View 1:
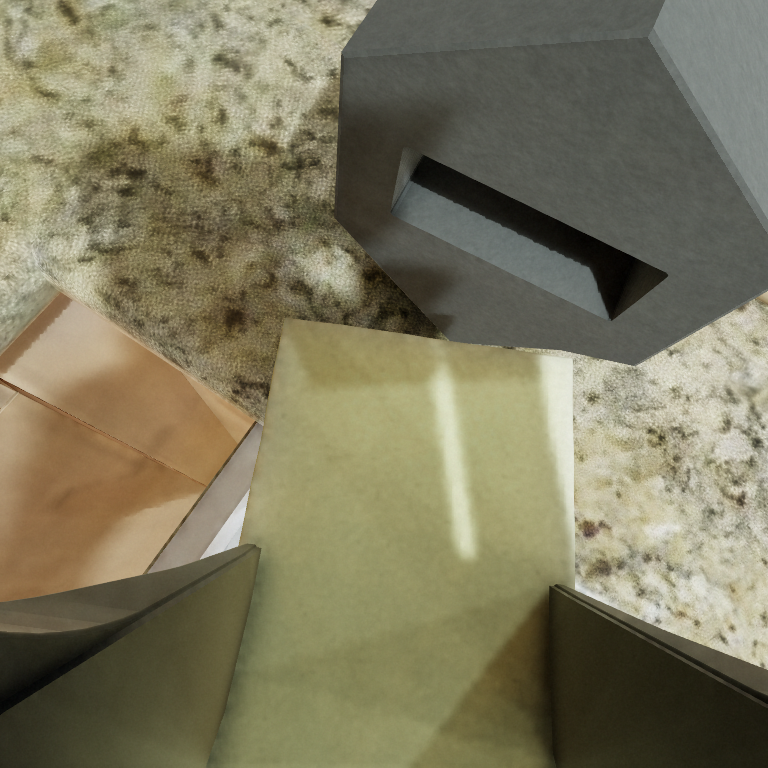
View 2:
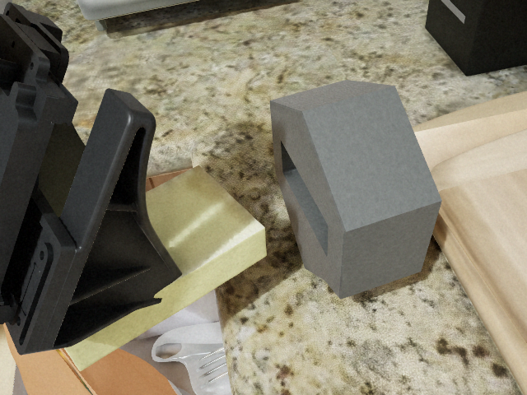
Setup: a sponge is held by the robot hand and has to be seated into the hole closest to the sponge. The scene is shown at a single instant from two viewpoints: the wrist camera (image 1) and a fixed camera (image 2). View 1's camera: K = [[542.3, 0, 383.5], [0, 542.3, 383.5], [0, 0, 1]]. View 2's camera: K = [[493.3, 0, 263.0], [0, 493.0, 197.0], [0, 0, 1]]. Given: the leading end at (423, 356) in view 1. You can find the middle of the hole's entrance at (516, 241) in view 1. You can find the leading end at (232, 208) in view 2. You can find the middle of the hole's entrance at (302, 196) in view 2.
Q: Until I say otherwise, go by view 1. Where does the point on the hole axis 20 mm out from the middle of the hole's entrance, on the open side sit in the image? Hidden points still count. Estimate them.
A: (488, 300)

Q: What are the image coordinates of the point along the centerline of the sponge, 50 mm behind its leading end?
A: (401, 566)

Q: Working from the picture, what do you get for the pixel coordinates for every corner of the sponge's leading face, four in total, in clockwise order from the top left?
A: (284, 314), (574, 356), (538, 391), (292, 356)

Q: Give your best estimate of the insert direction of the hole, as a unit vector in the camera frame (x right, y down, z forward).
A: [0.43, -0.85, 0.30]

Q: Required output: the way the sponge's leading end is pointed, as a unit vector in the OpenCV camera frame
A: [0.12, -0.93, 0.36]

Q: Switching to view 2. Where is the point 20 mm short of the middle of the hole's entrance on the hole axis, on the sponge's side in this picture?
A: (270, 206)

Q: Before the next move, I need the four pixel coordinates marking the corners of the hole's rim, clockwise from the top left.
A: (280, 139), (328, 226), (327, 257), (282, 172)

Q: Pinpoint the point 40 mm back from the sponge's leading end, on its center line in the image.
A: (172, 241)

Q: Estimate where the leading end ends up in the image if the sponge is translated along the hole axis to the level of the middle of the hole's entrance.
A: (297, 188)

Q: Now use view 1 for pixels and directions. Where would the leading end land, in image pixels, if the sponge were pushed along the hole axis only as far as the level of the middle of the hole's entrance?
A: (485, 230)

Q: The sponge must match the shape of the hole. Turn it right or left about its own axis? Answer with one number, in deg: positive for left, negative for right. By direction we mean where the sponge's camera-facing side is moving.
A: -3

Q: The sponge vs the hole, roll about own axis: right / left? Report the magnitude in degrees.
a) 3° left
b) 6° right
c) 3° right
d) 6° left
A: a

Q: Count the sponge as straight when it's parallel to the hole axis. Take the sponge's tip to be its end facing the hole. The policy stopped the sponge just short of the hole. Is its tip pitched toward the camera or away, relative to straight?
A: Its tip is pitched away from the camera.

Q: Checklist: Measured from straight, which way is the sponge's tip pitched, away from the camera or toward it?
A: The tip is pitched 3° away from the camera.

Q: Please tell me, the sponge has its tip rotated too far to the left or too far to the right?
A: Too far to the left.

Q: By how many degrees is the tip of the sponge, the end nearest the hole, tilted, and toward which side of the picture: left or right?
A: 19° to the left

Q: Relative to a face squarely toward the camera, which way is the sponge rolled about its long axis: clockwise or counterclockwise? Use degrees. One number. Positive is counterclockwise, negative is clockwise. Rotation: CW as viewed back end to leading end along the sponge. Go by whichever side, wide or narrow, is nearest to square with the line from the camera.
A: -6

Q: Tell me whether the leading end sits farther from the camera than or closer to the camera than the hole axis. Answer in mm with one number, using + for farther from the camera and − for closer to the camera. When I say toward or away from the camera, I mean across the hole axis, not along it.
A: 1.2

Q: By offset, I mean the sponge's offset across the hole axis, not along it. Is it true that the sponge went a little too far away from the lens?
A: Yes

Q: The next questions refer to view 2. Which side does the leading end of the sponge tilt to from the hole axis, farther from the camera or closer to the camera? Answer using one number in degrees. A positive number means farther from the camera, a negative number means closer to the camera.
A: 15

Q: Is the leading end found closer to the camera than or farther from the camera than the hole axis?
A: Farther

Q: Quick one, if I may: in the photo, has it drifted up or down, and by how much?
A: Up, 5.5 mm

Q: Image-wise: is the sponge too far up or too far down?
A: Too far up
